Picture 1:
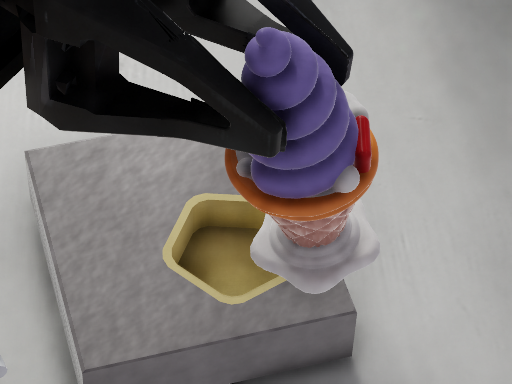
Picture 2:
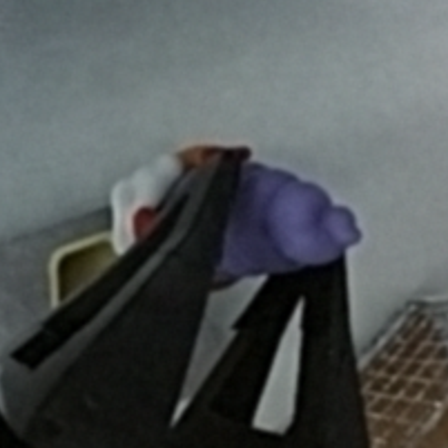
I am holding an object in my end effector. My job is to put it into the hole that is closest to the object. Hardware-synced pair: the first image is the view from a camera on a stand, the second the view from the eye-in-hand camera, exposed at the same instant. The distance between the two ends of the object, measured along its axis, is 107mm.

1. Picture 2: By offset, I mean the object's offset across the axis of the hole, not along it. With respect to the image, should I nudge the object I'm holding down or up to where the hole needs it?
down

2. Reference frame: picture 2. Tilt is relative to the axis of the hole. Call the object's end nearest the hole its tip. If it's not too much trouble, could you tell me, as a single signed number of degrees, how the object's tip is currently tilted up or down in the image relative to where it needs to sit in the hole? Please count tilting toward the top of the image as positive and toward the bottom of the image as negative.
+8°

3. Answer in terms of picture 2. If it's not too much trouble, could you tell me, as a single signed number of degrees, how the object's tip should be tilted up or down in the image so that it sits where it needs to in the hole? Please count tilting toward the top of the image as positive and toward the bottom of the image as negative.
-8°

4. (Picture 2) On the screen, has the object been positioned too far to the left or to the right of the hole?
It has been positioned too far to the right.
